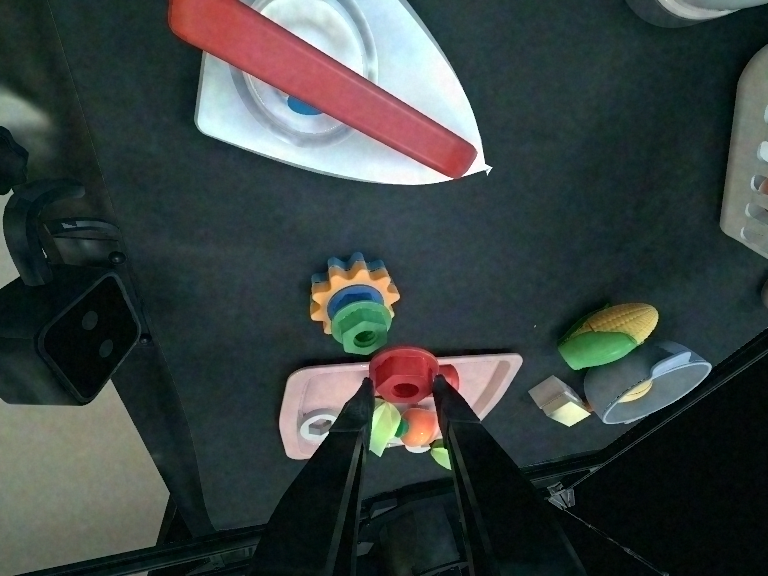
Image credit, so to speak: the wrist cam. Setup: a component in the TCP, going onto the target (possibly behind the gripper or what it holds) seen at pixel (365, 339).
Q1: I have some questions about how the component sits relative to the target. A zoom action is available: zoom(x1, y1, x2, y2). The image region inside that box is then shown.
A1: zoom(300, 260, 490, 450)
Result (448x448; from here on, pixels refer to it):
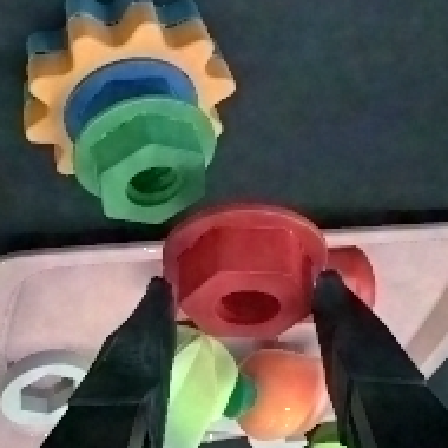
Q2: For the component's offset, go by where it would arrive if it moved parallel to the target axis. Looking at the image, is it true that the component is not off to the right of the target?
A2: No
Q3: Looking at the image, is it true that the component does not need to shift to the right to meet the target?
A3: Yes
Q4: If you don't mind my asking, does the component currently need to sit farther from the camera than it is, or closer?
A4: closer
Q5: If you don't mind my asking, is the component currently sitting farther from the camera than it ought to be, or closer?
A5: farther
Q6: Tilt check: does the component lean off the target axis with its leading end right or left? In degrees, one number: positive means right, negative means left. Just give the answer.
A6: 14
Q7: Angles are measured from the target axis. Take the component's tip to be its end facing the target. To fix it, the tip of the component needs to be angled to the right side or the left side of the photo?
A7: It needs to be angled to the left side.
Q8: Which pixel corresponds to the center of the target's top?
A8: (153, 187)
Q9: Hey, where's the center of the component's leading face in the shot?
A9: (244, 253)
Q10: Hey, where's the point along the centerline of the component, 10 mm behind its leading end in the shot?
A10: (246, 296)
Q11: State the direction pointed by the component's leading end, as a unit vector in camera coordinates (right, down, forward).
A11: [0.00, -0.66, 0.75]
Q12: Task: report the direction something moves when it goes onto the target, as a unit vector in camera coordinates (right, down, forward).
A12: [-0.24, -0.61, 0.76]
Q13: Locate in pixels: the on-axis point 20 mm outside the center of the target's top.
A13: (172, 261)
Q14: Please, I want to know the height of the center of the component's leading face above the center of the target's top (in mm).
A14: 20 mm
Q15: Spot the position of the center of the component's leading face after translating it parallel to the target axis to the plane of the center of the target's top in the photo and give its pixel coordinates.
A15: (219, 183)
